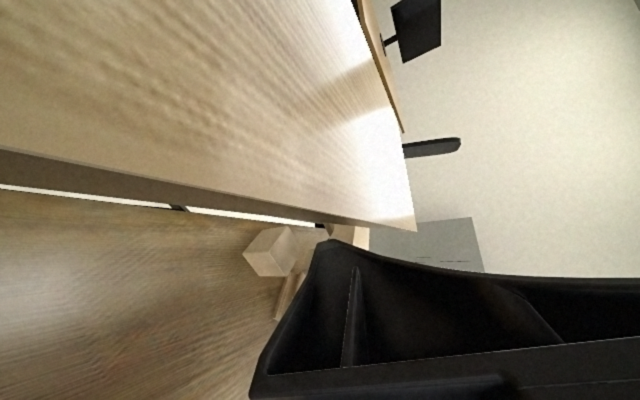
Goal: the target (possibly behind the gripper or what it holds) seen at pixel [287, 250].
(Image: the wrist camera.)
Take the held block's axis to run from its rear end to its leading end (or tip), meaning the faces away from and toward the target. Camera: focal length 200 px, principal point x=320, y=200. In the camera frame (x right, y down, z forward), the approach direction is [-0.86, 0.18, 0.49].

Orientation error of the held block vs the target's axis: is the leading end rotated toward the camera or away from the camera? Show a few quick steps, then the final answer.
Leading end at x=322, y=248
20 mm back along its center line: x=349, y=244
If it were straight, that would be at x=348, y=246
The difference has a component of 1.1 px away from the camera
At about 0.58 px/mm, that's 1.1 / 0.58 = 1.9 mm
Its rear end leans asin(1.9 / 20) = 5° that way, so its leading end points toward the camera
Answer: Toward
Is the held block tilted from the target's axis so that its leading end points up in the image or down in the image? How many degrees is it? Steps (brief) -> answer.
Leading end at x=322, y=248
20 mm back along its center line: x=349, y=244
If it were straight, that would be at x=348, y=246
The difference has a component of 1.8 px up in the image
At about 1.53 px/mm, that's 1.8 / 1.53 = 1.2 mm
Its rear end leans asin(1.2 / 20) = 3° that way, so its leading end points down in the image
Answer: Down, 3°
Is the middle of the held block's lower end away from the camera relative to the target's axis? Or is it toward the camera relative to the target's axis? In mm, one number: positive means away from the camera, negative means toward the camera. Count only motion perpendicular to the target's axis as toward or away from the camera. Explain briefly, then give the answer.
Leading end at x=322, y=248, target at x=287, y=250
Gap along the axis ≈ 32.7 mm
Pushed straight on, it lands at x=287, y=250
Its miss has a component of 0.1 px toward the camera
Scale that way ≈ 0.82 px/mm
Offset = 0.1 / 0.82 = 0.1 mm
Answer: -0.1
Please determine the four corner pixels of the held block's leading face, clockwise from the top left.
x=324, y=208, x=336, y=234, x=320, y=301, x=300, y=269
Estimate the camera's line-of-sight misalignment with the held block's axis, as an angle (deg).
65°
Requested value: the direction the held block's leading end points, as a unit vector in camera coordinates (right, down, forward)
[-0.89, 0.22, 0.39]
